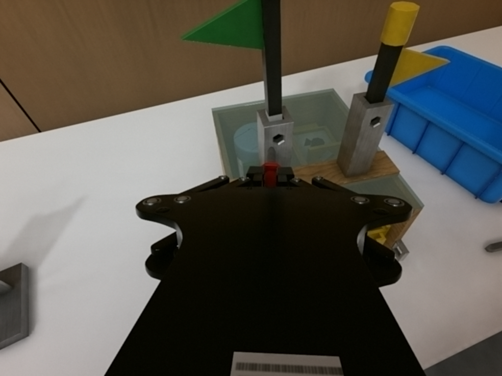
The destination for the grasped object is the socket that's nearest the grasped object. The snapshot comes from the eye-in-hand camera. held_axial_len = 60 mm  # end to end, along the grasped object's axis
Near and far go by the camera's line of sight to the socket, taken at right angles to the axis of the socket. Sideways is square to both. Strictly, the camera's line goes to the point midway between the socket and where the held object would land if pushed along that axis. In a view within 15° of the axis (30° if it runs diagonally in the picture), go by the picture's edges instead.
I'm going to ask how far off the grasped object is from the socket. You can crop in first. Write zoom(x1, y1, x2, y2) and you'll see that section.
zoom(220, 110, 320, 210)
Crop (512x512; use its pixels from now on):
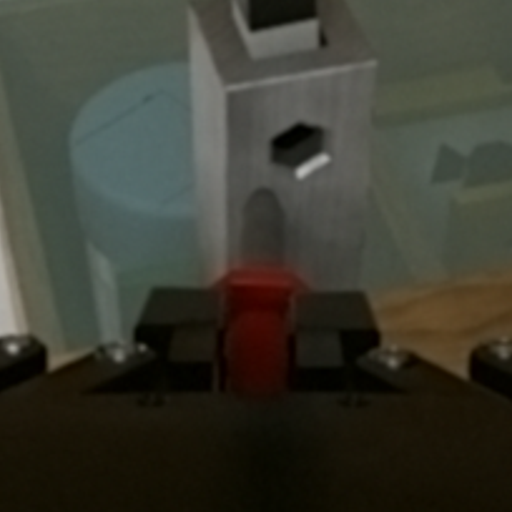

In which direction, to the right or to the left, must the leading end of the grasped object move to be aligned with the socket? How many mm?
6.6 mm right

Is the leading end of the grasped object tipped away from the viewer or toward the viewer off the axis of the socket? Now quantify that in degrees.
14° away

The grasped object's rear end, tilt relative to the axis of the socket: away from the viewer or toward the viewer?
Toward

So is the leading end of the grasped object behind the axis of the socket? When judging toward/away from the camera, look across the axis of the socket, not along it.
Yes

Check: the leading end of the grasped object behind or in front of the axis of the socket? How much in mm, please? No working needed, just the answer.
1.6 mm behind

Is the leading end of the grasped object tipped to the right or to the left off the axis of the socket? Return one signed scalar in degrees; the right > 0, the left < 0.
12

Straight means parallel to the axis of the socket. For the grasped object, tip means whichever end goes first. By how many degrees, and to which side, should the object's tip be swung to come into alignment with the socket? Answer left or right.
12 degrees, left

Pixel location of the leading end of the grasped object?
(263, 196)

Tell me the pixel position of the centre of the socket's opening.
(298, 149)

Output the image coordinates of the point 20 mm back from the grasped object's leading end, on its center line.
(260, 287)

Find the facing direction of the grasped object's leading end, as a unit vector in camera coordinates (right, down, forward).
[0.07, -0.65, 0.75]

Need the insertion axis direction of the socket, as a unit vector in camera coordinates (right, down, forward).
[-0.21, -0.74, 0.64]

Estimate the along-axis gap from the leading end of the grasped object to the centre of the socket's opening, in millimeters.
3.8

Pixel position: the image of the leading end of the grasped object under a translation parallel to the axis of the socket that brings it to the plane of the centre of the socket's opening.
(255, 178)

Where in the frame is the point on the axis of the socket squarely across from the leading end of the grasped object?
(306, 168)
